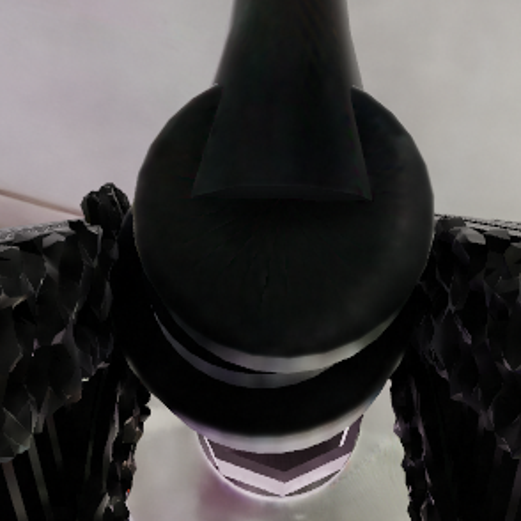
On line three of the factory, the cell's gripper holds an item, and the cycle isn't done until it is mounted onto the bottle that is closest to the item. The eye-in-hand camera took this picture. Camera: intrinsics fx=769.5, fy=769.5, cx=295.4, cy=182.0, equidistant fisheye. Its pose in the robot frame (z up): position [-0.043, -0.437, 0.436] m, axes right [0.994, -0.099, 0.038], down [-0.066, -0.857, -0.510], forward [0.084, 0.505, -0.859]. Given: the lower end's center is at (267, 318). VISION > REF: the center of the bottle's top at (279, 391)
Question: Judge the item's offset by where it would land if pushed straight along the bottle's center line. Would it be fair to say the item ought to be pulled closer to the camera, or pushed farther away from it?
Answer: pulled

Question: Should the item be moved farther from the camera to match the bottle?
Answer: No

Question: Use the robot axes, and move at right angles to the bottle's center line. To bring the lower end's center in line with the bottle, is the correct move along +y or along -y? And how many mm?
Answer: 3.4 mm -y

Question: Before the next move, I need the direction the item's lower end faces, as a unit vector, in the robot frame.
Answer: [0.03, 0.13, -0.99]

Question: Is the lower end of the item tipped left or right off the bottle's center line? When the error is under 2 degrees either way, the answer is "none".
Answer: none

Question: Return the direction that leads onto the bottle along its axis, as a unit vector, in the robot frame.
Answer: [0.00, 0.00, -1.00]

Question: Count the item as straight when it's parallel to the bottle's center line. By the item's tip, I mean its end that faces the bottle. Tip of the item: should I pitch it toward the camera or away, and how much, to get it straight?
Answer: Toward, 8°

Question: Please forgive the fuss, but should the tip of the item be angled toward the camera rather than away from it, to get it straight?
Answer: Yes

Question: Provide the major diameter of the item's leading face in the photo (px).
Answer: 265

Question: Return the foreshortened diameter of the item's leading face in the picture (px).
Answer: 258

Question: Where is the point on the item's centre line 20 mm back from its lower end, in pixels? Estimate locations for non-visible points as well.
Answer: (264, 268)

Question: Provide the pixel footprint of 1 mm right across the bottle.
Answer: 7.3

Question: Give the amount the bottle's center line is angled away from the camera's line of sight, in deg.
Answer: 15

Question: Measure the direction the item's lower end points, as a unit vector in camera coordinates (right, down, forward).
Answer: [-0.02, 0.39, 0.92]

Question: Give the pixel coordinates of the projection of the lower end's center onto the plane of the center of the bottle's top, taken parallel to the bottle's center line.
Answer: (266, 368)
